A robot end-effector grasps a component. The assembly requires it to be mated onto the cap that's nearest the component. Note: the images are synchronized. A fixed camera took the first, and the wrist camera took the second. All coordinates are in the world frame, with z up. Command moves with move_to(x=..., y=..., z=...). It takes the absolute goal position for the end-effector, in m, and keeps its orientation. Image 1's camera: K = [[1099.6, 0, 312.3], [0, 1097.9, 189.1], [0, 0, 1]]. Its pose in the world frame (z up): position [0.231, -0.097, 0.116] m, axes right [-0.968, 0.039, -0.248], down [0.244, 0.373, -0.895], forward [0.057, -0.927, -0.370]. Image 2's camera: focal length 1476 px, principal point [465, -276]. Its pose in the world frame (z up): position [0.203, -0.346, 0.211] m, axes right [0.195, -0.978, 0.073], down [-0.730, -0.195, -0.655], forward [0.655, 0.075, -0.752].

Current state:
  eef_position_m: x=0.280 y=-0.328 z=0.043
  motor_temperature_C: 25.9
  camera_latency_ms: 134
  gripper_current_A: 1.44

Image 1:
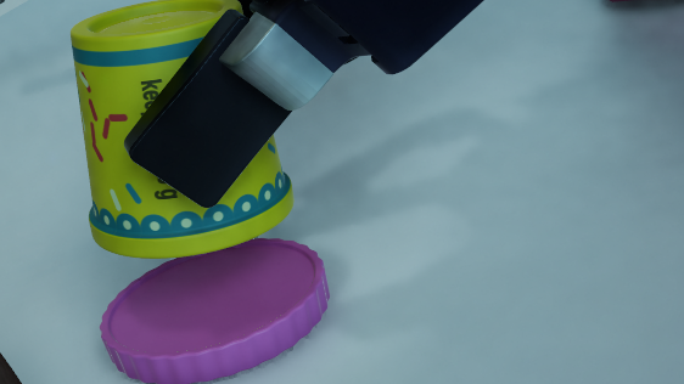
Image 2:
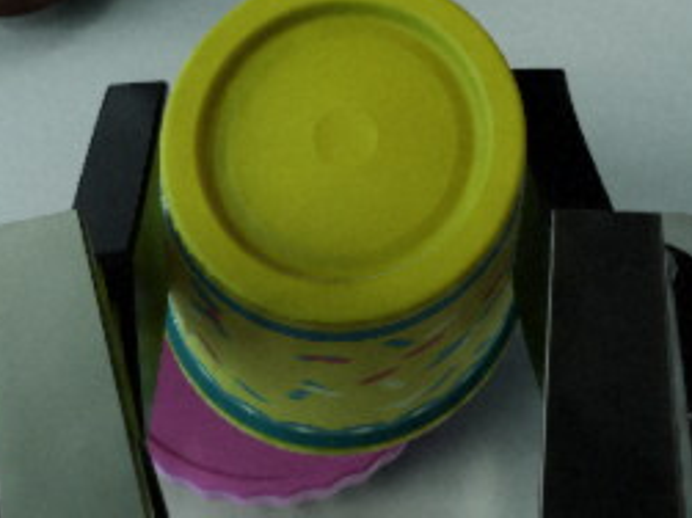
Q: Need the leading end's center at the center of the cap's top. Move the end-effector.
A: move_to(x=0.280, y=-0.319, z=0.026)
